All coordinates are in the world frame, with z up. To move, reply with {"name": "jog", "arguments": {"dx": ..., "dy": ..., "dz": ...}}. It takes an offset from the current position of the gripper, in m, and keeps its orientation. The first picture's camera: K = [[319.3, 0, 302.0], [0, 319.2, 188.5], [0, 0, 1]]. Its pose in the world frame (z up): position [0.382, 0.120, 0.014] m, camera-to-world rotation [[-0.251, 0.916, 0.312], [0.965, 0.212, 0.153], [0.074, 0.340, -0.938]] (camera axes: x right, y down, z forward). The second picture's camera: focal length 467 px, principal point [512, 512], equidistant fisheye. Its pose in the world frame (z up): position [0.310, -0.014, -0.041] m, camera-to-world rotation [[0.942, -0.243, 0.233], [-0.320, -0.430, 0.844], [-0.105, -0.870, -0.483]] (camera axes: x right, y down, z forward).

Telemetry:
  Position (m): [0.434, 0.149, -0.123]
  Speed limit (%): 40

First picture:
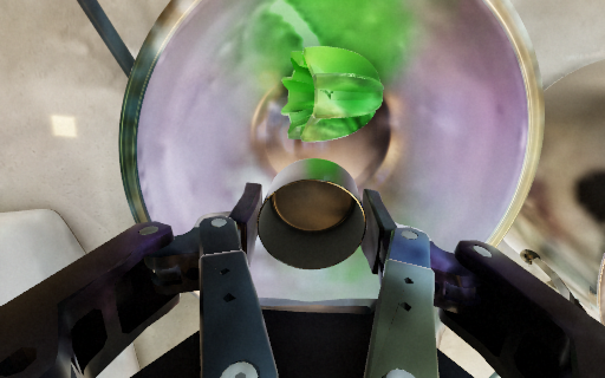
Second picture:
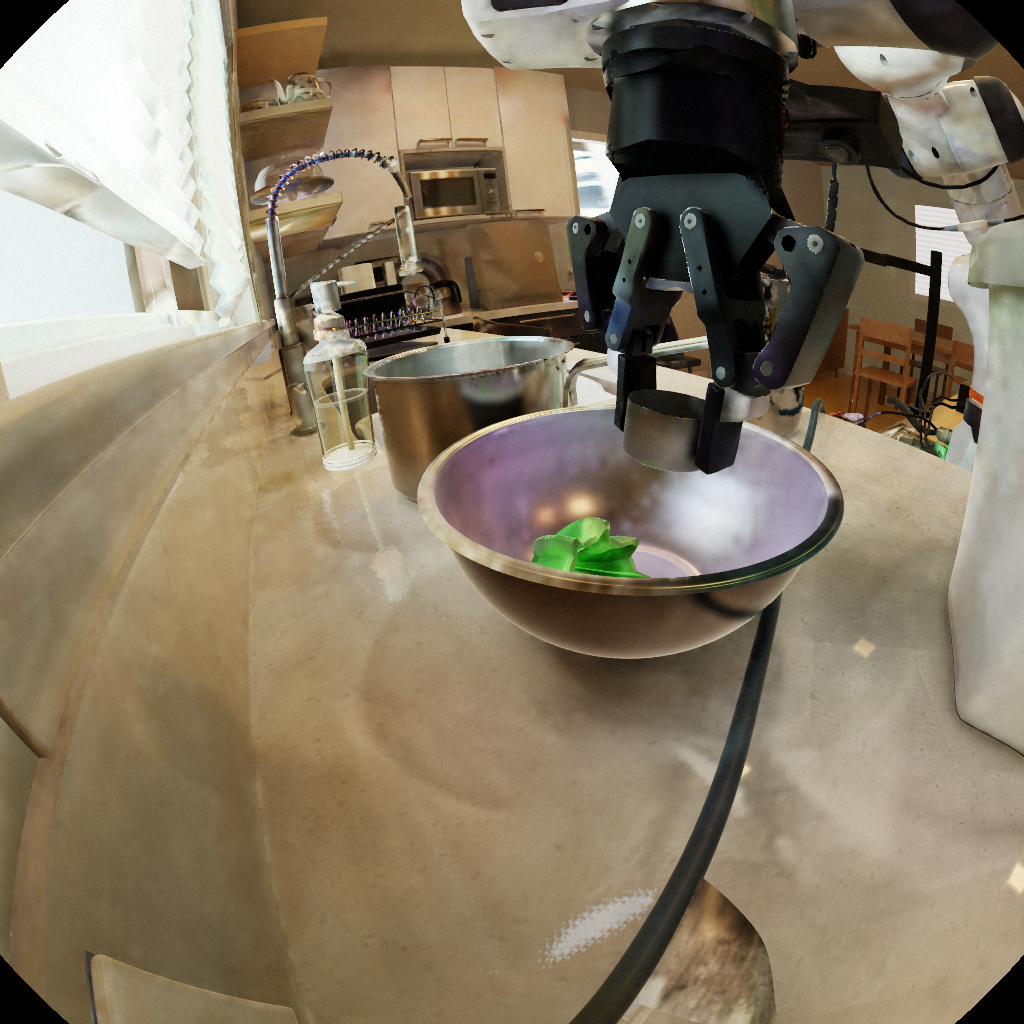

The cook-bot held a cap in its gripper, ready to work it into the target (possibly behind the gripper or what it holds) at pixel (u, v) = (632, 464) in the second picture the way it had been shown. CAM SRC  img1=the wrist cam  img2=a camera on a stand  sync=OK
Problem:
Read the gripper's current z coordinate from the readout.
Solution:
-0.123 m
